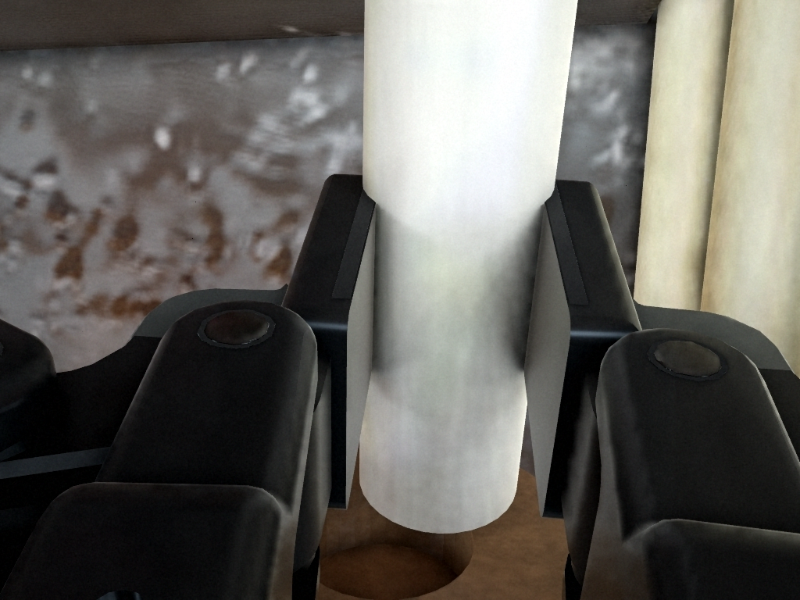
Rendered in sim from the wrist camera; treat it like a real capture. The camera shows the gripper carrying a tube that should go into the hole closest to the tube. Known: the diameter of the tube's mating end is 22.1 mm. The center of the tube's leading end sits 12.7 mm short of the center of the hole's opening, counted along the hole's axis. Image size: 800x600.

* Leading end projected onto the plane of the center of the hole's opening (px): (433, 553)
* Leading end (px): (437, 479)
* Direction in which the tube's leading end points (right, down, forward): [-0.03, 0.88, 0.47]
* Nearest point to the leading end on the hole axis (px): (385, 465)
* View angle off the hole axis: 53 degrees
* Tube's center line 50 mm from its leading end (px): (460, 136)
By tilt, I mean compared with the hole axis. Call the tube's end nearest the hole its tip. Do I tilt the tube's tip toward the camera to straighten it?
Yes.
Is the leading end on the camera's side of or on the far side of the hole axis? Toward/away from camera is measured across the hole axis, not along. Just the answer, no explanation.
Camera's side
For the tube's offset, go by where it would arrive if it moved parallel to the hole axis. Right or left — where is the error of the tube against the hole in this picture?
Right
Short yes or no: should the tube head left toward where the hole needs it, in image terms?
Yes
